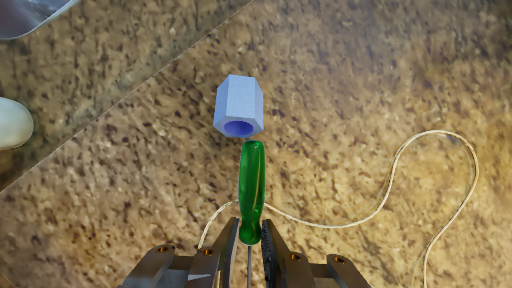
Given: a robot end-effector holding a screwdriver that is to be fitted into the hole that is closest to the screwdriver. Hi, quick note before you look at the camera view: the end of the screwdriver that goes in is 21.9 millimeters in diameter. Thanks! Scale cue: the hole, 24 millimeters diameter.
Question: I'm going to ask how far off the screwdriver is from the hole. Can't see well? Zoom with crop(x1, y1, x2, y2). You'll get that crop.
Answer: crop(170, 110, 300, 240)
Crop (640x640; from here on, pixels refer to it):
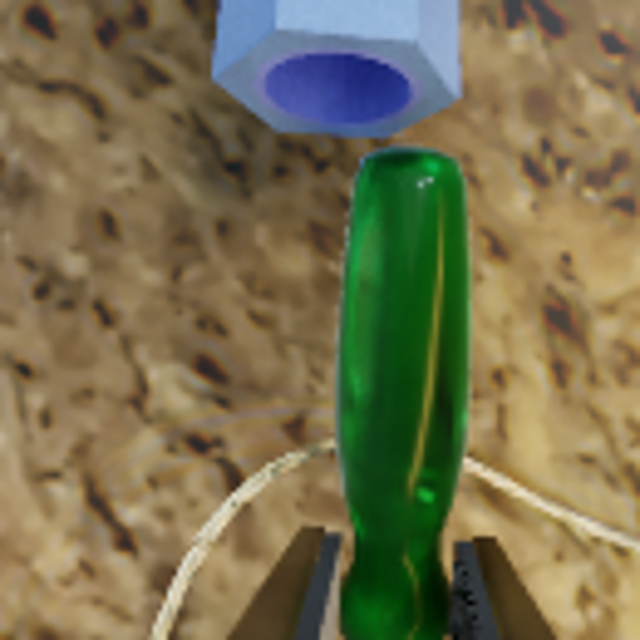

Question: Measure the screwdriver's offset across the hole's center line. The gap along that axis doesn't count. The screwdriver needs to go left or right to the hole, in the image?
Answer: Left
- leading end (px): (410, 147)
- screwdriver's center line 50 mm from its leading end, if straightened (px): (405, 464)
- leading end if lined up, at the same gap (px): (336, 130)

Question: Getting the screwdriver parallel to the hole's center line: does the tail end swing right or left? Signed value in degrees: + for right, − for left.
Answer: 0
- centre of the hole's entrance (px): (338, 90)

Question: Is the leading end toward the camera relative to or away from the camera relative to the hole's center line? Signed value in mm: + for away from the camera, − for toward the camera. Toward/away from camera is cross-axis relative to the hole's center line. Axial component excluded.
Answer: 6
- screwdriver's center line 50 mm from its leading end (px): (401, 437)
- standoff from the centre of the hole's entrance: 7 mm

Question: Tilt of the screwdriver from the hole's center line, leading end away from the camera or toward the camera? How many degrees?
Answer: toward, 27°

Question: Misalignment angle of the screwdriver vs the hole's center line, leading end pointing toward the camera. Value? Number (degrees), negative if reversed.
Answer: 27
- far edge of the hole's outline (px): (340, 123)
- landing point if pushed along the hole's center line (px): (411, 109)
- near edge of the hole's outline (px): (336, 52)
